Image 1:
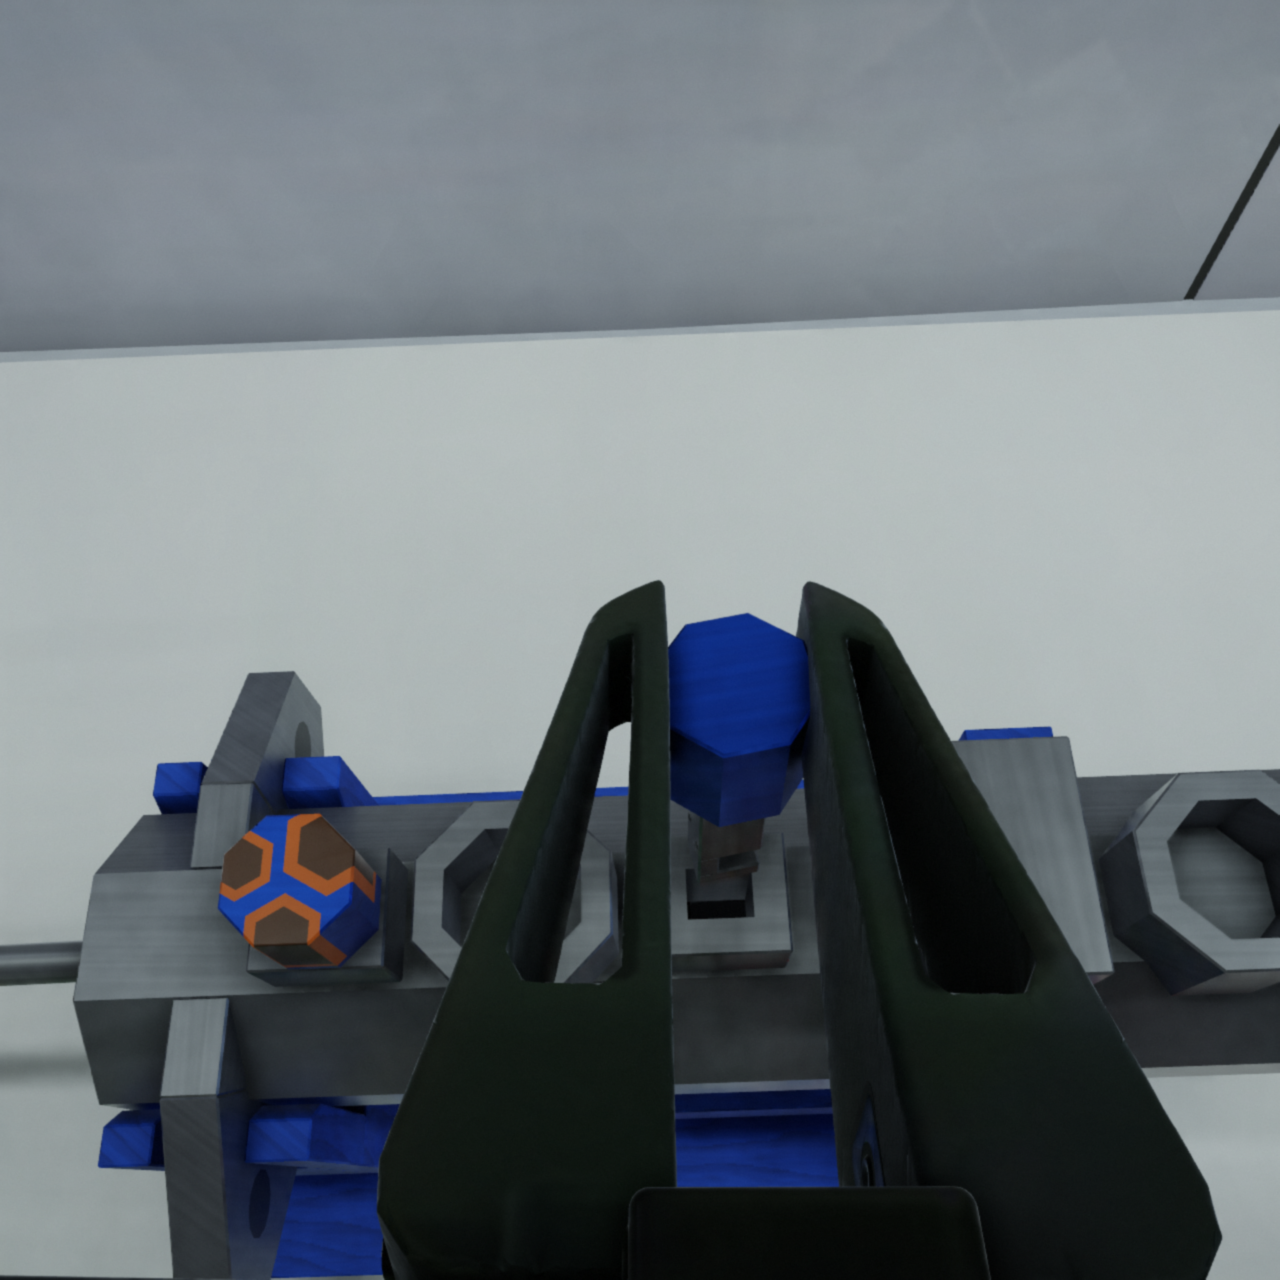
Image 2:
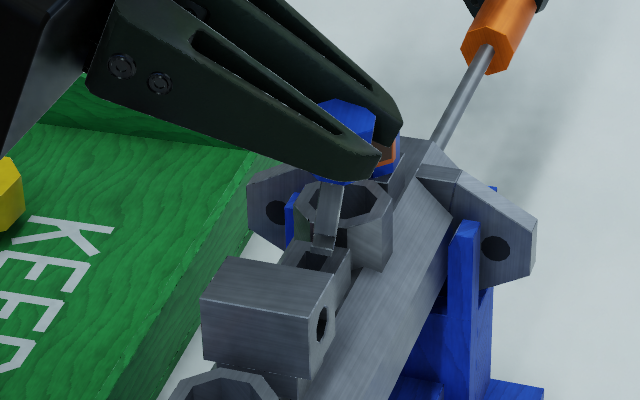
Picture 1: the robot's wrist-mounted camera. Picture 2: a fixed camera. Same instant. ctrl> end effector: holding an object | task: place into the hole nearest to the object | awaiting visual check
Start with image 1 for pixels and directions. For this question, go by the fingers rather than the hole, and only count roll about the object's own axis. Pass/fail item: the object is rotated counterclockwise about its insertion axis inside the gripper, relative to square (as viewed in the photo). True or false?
True
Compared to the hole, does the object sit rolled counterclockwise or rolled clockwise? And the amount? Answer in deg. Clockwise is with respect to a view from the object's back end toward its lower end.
10° counterclockwise
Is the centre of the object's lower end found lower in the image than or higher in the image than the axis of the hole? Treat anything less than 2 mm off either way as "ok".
Higher
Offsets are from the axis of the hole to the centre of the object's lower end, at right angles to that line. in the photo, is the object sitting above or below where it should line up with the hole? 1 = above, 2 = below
1
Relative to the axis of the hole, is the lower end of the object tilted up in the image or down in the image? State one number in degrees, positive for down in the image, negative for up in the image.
9
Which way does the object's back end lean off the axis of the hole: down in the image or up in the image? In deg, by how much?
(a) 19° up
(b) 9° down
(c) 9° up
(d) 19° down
c
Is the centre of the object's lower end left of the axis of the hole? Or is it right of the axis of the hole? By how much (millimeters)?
0.4 mm right
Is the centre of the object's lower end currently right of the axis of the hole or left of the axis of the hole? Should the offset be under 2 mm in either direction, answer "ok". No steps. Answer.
ok
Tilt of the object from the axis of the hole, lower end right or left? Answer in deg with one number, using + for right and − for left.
-1
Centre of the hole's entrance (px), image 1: (719, 892)
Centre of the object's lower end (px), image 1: (722, 857)
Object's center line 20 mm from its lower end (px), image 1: (728, 784)
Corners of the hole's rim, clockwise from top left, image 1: (685, 868), (751, 866), (754, 917), (687, 920)
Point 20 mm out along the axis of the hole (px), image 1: (723, 853)
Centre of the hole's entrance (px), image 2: (312, 261)
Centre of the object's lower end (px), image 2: (322, 246)
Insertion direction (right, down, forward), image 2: [0.02, 0.84, 0.54]
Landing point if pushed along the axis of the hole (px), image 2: (323, 264)
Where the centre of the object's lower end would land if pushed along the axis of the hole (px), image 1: (721, 868)
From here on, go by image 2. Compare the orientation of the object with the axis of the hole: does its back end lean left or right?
Right
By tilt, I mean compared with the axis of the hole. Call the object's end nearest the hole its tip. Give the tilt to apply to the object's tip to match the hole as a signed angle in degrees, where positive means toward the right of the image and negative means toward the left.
+8°
